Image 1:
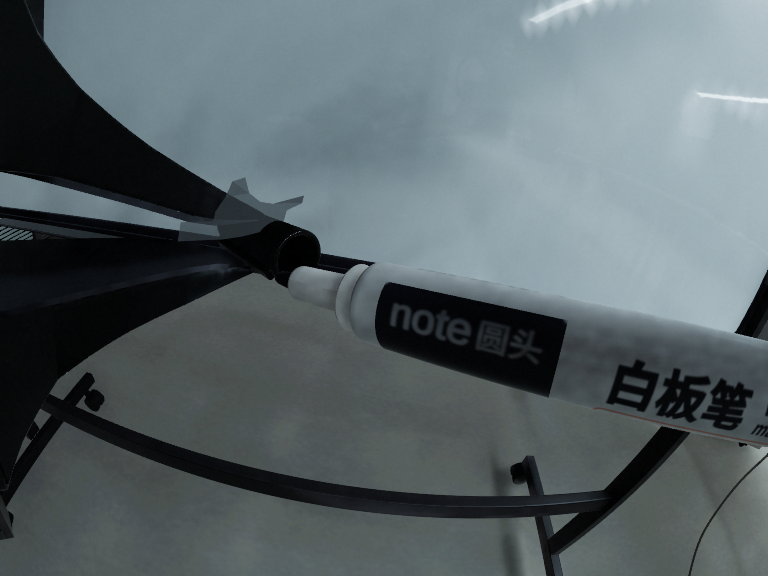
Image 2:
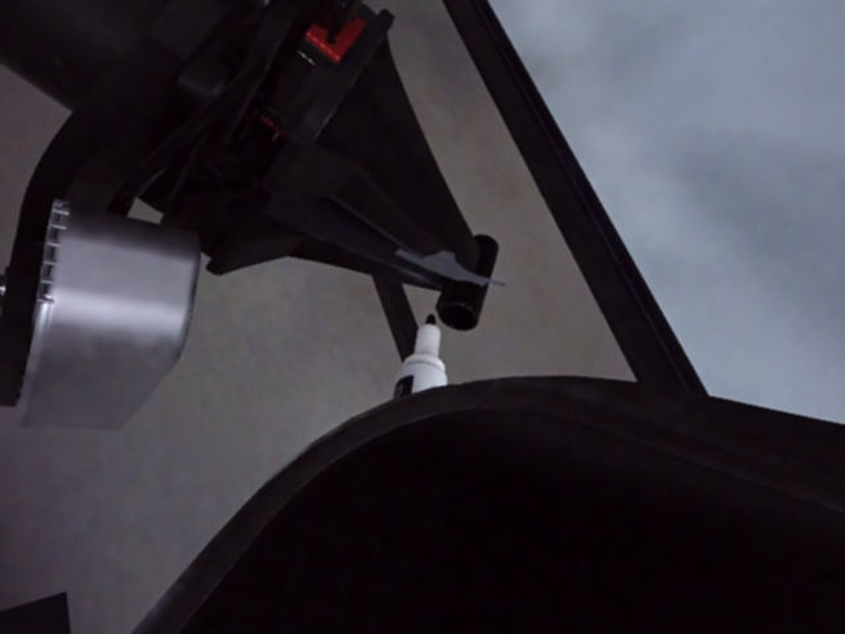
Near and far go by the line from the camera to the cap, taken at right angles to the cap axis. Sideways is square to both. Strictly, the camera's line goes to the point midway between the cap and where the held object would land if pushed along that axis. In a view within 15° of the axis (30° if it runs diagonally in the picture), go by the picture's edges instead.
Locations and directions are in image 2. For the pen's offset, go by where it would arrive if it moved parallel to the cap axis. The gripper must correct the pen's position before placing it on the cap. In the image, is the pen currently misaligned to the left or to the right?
To the left
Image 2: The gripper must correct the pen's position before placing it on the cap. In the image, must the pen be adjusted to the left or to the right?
To the right
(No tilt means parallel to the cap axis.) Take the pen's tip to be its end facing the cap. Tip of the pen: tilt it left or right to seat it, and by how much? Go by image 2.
Right by 9.8°
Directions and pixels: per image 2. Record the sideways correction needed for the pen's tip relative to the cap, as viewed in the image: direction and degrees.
Right, 9.8°
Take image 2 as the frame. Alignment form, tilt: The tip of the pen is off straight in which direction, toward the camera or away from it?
The tip is off straight by 7.7° away from the camera.
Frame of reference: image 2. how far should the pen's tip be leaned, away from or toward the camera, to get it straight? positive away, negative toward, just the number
-7.7°
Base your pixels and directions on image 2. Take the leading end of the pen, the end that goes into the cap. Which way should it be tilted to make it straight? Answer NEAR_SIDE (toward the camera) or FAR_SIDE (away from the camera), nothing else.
NEAR_SIDE
